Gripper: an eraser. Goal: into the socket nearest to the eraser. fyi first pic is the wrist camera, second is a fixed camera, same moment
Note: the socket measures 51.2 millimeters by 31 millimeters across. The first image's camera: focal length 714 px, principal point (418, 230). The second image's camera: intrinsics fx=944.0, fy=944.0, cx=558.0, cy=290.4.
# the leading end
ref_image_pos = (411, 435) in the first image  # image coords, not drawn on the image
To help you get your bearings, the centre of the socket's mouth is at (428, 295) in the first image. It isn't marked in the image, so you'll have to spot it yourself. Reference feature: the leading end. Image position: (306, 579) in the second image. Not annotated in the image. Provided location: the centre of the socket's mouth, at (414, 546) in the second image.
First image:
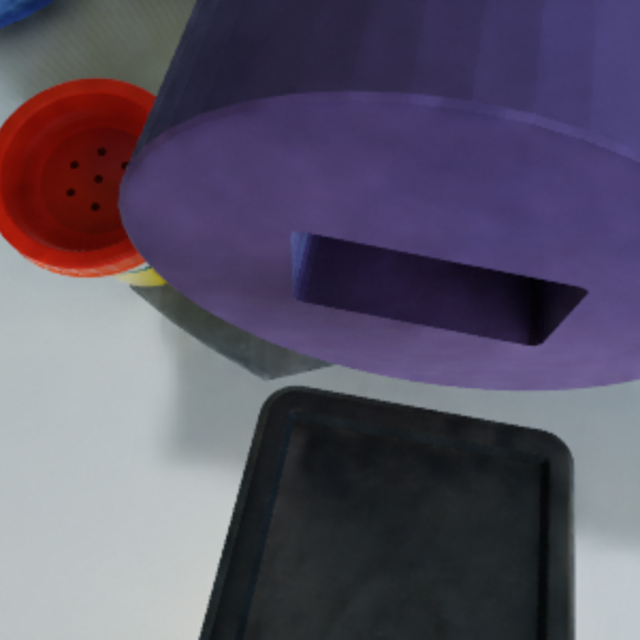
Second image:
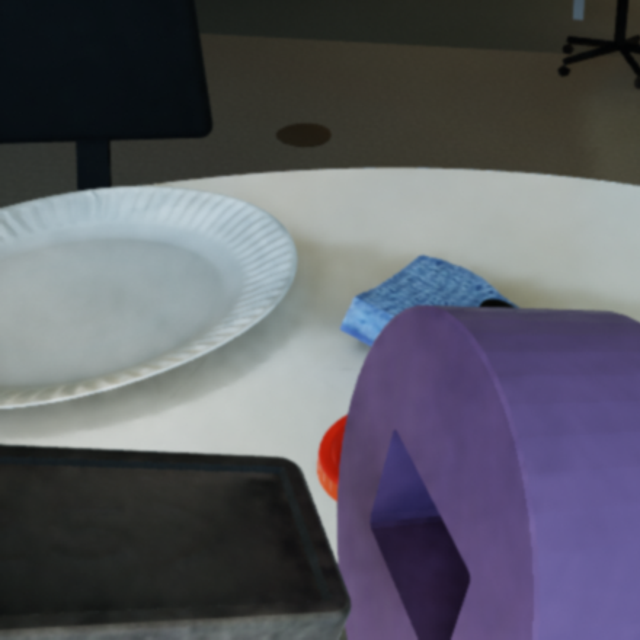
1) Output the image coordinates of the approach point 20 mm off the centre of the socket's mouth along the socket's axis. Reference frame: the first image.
(412, 400)
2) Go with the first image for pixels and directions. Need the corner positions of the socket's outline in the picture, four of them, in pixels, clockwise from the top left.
(290, 229), (591, 289), (538, 347), (293, 300)
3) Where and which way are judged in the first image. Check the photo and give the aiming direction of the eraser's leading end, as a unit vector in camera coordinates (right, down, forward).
[0.13, -0.80, 0.59]
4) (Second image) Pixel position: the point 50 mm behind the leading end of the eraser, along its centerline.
(53, 587)
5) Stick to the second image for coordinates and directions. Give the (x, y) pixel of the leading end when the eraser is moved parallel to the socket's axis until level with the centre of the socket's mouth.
(411, 566)
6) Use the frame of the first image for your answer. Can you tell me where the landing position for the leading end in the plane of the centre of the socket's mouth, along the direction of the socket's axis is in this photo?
(430, 306)
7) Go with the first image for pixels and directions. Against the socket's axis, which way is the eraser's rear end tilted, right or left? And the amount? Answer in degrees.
right, 1 deg
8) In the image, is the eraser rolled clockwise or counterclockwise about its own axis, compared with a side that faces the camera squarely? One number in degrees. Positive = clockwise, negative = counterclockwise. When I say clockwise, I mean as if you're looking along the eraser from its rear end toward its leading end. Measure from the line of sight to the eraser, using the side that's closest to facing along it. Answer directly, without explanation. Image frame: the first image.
6
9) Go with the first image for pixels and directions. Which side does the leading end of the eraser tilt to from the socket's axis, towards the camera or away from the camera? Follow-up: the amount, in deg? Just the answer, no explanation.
away, 7 deg
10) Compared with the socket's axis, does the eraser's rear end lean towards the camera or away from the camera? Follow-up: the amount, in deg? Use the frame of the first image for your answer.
towards, 7 deg
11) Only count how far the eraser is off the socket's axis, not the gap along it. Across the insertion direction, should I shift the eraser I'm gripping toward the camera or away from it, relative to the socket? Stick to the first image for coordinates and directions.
I should shift it toward the camera.
